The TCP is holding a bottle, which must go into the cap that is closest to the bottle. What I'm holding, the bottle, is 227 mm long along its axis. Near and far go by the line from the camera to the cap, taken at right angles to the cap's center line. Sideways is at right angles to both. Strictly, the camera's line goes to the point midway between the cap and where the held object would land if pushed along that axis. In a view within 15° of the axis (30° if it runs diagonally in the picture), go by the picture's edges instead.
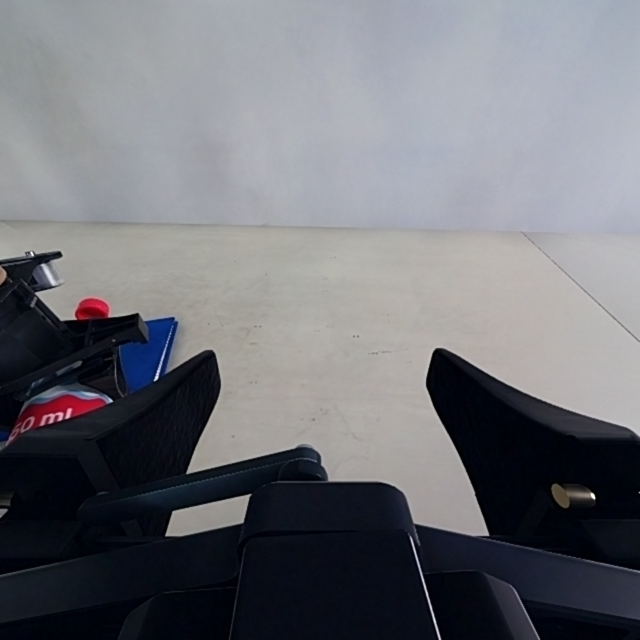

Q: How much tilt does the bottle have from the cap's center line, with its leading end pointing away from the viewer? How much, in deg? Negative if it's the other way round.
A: 7.7
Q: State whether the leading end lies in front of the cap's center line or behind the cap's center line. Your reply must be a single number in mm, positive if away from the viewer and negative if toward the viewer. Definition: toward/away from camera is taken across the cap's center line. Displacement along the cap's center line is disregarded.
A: 0.3
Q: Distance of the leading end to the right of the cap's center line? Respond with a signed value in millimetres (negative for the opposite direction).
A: 5.5
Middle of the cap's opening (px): [91, 316]
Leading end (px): [95, 324]
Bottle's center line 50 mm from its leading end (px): [88, 352]
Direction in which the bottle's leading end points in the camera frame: [-0.42, -0.59, 0.69]
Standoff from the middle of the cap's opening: 12.9 mm
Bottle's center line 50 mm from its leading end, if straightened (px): [87, 356]
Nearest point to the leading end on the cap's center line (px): [89, 323]
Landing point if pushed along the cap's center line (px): [97, 317]
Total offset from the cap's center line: 5.5 mm
